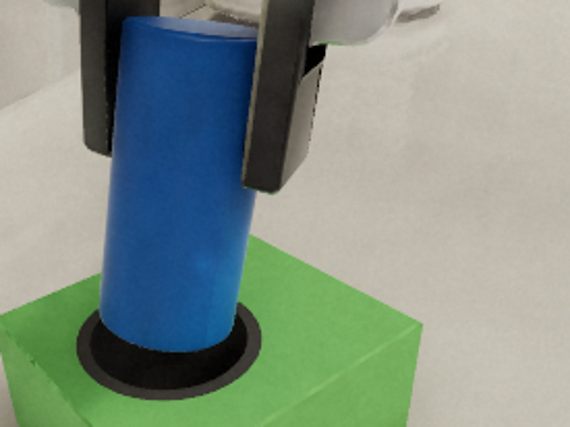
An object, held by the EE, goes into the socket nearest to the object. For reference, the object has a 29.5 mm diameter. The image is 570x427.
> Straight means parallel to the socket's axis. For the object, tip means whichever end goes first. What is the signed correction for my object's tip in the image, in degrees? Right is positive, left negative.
10°

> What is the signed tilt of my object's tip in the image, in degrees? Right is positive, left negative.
-10°

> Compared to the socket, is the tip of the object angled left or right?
Left.

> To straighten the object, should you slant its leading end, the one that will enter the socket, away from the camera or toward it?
away
